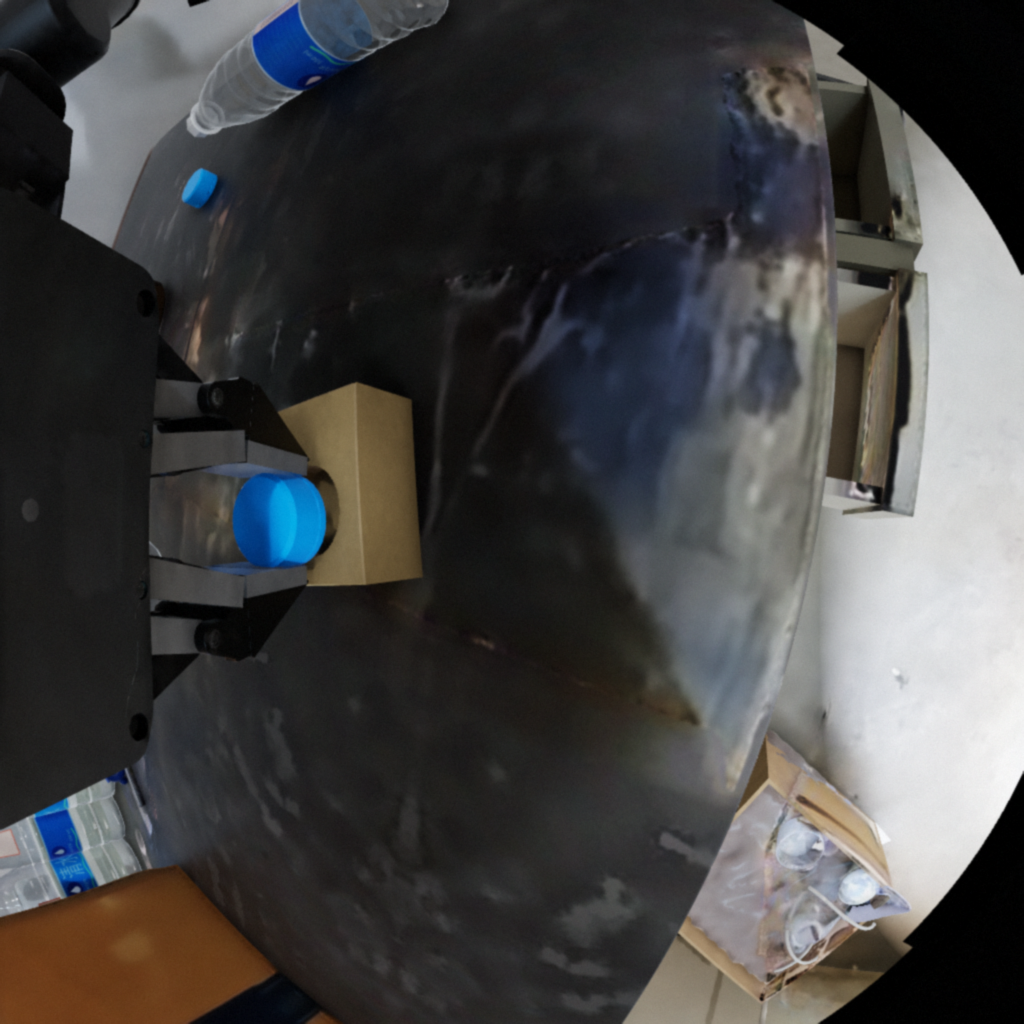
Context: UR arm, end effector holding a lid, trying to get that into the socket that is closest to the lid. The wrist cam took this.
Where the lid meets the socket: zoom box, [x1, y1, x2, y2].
[190, 440, 380, 630]
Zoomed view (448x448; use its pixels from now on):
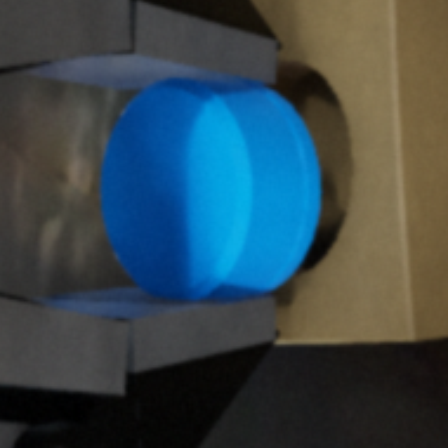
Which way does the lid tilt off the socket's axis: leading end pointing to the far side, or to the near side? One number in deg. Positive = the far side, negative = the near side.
+9
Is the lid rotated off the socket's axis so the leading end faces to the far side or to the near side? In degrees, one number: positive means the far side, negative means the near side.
+9
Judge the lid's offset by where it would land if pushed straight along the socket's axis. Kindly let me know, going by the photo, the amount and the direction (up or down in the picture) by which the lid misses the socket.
Down, 3.0 mm
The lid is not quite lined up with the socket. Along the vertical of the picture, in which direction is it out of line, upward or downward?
Downward
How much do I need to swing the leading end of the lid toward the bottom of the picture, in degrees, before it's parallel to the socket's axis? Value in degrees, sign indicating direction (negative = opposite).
+1
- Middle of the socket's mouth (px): (279, 169)
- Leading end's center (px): (242, 189)
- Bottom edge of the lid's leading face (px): (242, 296)
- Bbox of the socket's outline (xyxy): [215, 60, 352, 277]
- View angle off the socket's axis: 50°
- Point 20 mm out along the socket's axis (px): (168, 165)
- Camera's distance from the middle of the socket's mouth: 17.7 cm
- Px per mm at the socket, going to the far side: 4.3
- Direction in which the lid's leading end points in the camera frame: [0.31, 0.01, 0.95]
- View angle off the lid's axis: 43°
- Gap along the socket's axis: 6.9 mm
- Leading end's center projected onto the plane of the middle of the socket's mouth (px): (279, 190)
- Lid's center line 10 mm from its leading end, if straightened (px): (186, 188)
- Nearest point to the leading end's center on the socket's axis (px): (242, 167)
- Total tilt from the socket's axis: 9°
